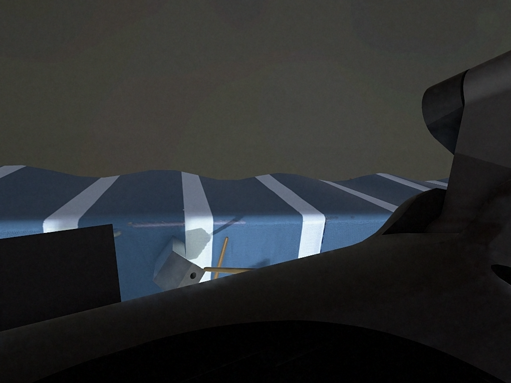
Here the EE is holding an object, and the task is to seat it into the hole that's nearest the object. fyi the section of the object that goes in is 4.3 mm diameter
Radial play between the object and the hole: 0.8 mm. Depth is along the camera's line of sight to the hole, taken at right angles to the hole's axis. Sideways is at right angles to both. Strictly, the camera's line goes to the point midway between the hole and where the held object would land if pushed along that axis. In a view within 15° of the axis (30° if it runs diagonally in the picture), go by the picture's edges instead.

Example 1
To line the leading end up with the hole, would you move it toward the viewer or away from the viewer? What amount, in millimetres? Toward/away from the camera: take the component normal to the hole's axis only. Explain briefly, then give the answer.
Leading end at (204, 269), hole at (193, 275)
Gap along the axis ≈ 0.5 mm
Pushed straight in, it lands at (204, 268)
Its miss has a component of 5.2 px away from the viewer
Scale that way ≈ 0.9 px/mm
Offset = 5.2 / 0.9 = 5.8 mm
Answer: toward, 5.8 mm
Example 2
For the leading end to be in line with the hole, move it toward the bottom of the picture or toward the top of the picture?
down
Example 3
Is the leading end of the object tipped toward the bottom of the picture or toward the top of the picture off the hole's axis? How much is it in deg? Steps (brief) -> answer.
Leading end at (204, 269)
30 mm back along its center line: (226, 270)
If it were straight, that would be at (224, 281)
The difference has a component of 10.3 px toward the top of the picture
At about 1.3 px/mm, that's 10.3 / 1.3 = 7.9 mm
Its back end leans asin(7.9 / 30) = 15° that way, so its leading end points toward the bottom of the picture
Answer: down, 15°
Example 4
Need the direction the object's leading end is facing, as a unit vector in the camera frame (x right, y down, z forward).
[-0.70, 0.15, 0.70]
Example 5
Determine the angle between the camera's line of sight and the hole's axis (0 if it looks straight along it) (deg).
38°
